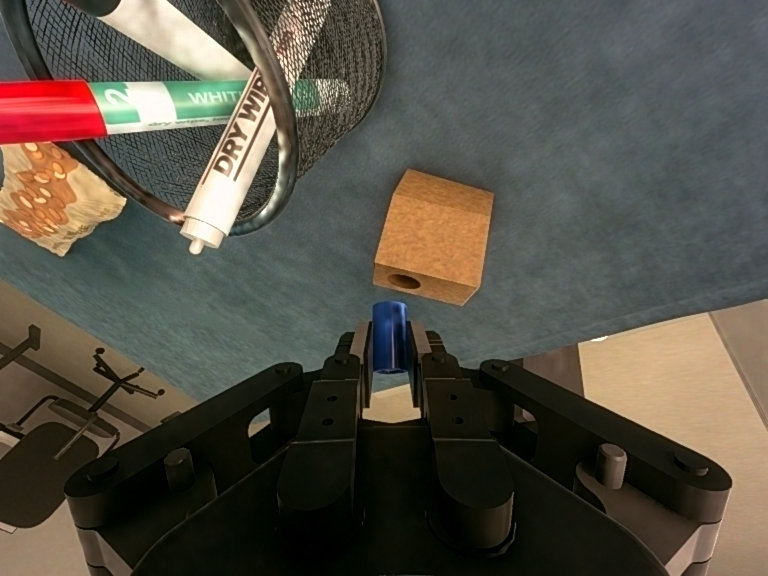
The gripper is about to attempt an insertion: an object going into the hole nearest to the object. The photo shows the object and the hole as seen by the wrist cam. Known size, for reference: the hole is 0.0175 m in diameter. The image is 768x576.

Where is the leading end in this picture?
(389, 306)

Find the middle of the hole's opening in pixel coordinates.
(403, 281)

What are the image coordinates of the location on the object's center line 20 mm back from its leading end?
(390, 348)

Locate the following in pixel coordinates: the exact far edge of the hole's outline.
(401, 287)

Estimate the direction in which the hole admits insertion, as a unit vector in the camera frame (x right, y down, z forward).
[0.24, -0.91, 0.34]

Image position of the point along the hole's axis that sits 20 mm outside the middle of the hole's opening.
(394, 319)

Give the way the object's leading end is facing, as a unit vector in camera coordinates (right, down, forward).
[-0.02, -0.93, 0.36]

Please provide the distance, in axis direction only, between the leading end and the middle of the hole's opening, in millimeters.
16.2 mm

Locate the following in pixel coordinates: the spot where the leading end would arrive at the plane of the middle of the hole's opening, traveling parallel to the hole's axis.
(396, 275)

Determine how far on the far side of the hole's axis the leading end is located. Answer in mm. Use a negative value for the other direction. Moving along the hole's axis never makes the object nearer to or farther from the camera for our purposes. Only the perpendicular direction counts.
-5.8

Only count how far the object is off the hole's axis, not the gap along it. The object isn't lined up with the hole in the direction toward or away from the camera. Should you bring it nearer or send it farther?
Farther

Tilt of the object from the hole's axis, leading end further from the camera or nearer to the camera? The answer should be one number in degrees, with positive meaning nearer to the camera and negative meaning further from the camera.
-1

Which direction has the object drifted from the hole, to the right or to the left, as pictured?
It has drifted to the left.

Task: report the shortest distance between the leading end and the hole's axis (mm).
7.0 mm
